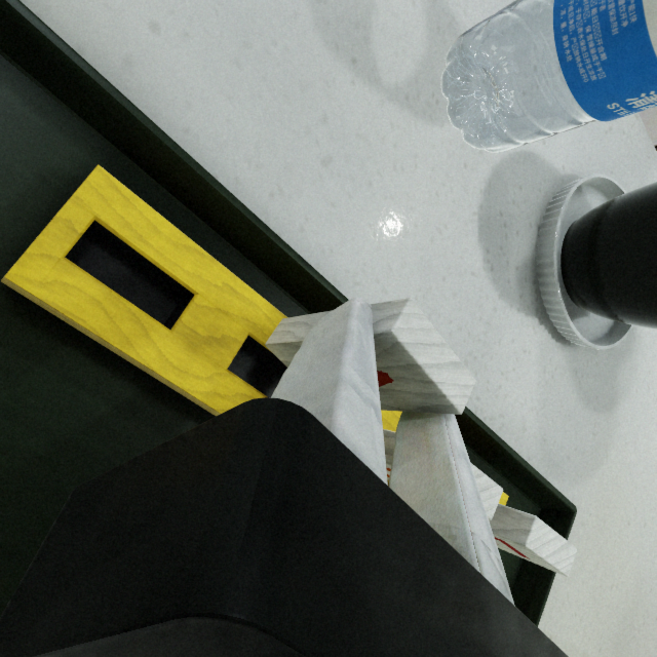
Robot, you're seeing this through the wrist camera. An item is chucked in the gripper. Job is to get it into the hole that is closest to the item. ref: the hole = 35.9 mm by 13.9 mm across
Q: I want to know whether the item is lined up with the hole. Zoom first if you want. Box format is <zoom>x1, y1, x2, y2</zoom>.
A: <zoom>120, 180, 470, 530</zoom>
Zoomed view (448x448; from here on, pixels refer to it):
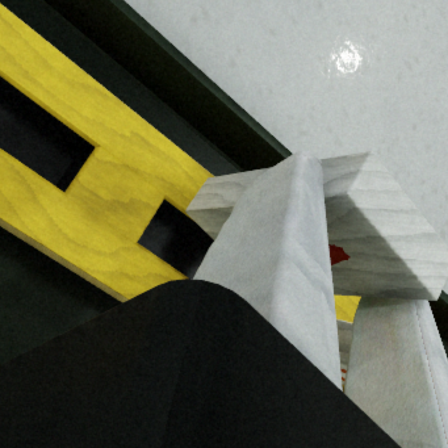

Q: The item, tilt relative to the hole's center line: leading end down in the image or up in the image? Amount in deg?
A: down, 6 degrees

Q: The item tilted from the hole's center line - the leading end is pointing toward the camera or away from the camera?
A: toward

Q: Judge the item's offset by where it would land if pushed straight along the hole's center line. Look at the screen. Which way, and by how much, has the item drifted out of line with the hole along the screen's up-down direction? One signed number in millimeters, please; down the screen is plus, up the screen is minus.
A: -6.7 mm

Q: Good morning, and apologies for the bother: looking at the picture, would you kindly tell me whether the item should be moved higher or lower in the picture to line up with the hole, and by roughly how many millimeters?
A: Lower, by 6.7 mm

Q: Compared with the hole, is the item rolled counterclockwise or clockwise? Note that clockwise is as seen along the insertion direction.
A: clockwise

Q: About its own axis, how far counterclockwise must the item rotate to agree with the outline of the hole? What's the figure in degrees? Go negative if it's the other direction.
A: 7

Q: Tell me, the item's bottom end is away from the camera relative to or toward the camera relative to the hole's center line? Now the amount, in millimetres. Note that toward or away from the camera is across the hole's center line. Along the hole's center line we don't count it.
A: away, 4.6 mm

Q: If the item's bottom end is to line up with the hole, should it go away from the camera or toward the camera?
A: toward

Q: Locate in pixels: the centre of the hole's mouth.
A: (202, 256)

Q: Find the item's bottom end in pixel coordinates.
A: (237, 235)

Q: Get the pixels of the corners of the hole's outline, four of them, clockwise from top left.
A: (165, 196), (260, 267), (236, 311), (136, 243)

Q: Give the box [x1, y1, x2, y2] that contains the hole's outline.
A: [136, 196, 260, 311]

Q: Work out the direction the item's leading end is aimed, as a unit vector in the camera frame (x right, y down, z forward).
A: [-0.64, 0.08, 0.77]

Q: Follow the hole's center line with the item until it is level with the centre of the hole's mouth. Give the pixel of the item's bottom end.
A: (220, 233)

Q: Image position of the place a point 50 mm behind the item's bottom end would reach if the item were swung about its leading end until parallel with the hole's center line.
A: (369, 251)
